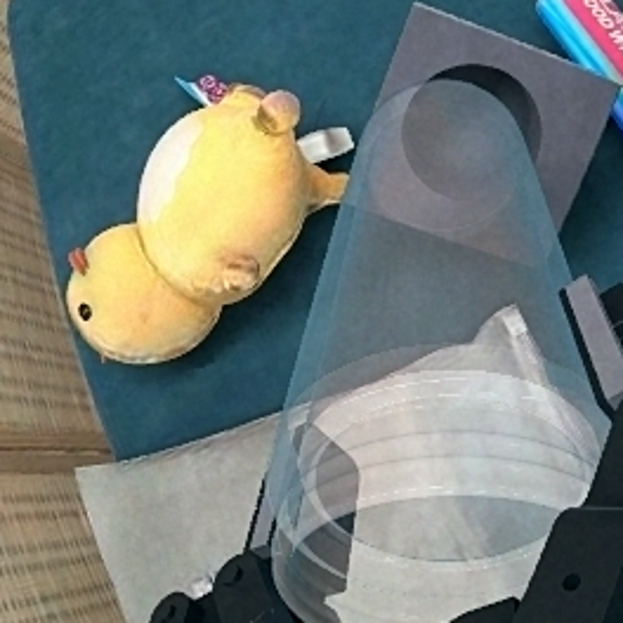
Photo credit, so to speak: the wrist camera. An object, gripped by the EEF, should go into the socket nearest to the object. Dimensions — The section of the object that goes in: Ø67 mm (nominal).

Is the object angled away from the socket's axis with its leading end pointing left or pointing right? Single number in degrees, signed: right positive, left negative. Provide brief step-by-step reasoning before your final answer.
Leading end at x=441, y=157
50 mm back along its center line: x=443, y=214
If it were straight, that would be at x=444, y=195
The difference has a component of 1.1 px left
At about 3.02 px/mm, that's 1.1 / 3.02 = 0.4 mm
Its back end leans asin(0.4 / 50) = 0° that way
Answer: 0

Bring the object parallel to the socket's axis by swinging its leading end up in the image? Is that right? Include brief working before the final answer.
Leading end at x=441, y=157
50 mm back along its center line: x=443, y=214
If it were straight, that would be at x=444, y=195
The difference has a component of 18.5 px down in the image
At about 2.85 px/mm, that's 18.5 / 2.85 = 6.5 mm
Its back end leans asin(6.5 / 50) = 7° that way, so its leading end points up in the image
Answer: no

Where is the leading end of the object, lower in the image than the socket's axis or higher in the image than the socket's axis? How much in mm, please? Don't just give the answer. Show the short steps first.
Leading end at x=441, y=157, socket at x=472, y=134
Gap along the axis ≈ 64.5 mm
Pushed straight in, it lands at x=439, y=124
Its miss has a component of 9.8 px up in the image
Scale that way ≈ 1.97 px/mm
Offset = 9.8 / 1.97 = 5.0 mm
Answer: 5.0 mm higher
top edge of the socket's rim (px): x=472, y=64
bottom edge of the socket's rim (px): x=471, y=201
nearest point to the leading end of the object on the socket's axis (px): x=481, y=169
